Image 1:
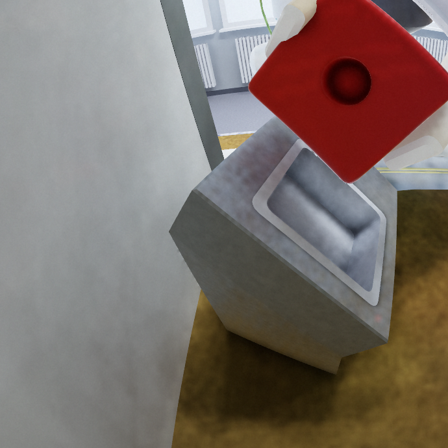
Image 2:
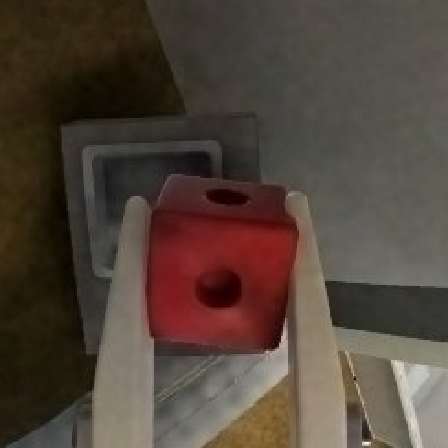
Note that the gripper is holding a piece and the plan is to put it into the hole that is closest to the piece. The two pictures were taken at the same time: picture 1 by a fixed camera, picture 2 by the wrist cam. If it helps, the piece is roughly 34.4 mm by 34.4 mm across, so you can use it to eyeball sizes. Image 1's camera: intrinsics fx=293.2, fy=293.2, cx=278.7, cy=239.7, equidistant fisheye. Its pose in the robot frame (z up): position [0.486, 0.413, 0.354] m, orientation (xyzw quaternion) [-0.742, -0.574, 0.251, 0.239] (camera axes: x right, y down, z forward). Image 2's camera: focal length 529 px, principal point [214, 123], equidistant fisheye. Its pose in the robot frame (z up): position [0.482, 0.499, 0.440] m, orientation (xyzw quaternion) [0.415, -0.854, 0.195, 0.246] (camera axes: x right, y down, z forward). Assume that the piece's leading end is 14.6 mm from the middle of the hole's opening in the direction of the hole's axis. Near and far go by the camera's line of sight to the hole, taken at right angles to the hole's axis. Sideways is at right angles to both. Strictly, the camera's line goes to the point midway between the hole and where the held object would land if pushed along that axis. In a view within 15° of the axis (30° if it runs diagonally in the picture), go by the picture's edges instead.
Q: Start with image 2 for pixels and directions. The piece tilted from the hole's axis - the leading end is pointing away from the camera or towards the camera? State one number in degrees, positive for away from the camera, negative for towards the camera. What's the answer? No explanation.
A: -5
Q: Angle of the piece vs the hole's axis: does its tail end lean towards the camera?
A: No
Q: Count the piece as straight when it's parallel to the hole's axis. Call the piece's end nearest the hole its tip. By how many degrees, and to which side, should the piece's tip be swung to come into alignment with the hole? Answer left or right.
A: 2 degrees, right
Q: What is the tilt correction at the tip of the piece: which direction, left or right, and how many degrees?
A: Right, 2°
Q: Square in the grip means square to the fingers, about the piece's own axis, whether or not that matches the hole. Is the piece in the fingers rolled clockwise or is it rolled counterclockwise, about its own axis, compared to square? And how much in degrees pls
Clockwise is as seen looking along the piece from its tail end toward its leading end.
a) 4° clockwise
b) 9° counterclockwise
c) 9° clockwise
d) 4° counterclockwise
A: c
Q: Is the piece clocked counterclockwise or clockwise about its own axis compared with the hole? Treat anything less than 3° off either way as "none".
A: Clockwise
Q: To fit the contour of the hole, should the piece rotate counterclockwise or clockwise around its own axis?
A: Counterclockwise
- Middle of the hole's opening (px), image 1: [335, 211]
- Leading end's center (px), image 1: [314, 126]
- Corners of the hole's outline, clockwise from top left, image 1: [304, 145], [380, 216], [371, 295], [263, 205]
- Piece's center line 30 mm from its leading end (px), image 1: [390, 49]
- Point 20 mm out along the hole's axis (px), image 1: [384, 173]
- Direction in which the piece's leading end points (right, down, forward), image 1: [-0.59, 0.53, 0.61]
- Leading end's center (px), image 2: [221, 234]
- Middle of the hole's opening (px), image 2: [154, 212]
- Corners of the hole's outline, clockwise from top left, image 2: [91, 155], [211, 150], [217, 267], [102, 269]
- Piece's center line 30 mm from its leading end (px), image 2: [218, 280]
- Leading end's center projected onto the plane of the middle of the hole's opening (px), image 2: [223, 221]
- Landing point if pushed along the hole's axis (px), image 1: [284, 159]
